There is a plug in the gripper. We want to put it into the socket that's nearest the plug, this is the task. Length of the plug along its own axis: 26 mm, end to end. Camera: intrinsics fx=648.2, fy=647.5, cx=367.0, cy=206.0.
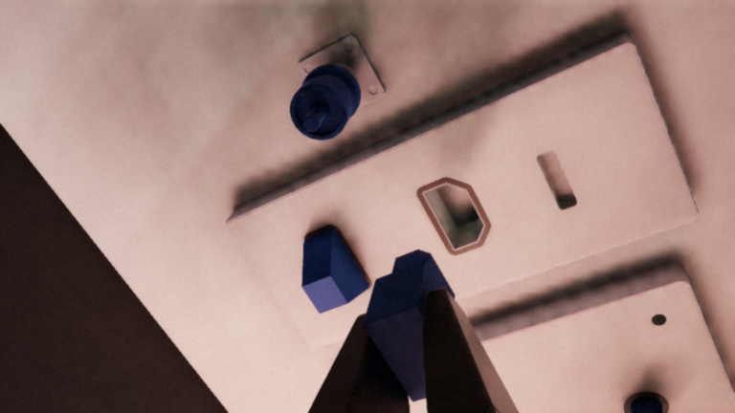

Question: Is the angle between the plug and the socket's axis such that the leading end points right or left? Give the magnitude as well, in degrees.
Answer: 0.3° right

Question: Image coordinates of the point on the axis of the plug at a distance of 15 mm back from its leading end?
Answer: (420, 321)

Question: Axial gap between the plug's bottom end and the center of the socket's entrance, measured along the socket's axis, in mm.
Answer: 27 mm

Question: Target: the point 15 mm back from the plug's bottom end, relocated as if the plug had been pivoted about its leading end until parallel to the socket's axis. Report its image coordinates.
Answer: (421, 320)

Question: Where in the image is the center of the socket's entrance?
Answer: (456, 215)

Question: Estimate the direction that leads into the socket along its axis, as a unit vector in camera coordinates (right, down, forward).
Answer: [0.17, -0.46, 0.87]

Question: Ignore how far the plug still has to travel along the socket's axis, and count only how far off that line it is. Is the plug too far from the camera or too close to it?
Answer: Too far from the camera, by 3 mm.

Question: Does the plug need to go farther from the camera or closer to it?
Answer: Closer to the camera, by 3 mm.

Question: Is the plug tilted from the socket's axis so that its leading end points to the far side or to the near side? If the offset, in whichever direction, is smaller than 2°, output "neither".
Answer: neither

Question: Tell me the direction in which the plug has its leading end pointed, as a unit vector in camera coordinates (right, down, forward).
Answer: [0.18, -0.48, 0.86]

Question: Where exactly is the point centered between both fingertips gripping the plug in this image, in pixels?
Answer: (411, 315)

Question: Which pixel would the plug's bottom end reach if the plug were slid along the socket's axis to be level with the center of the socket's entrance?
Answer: (436, 222)
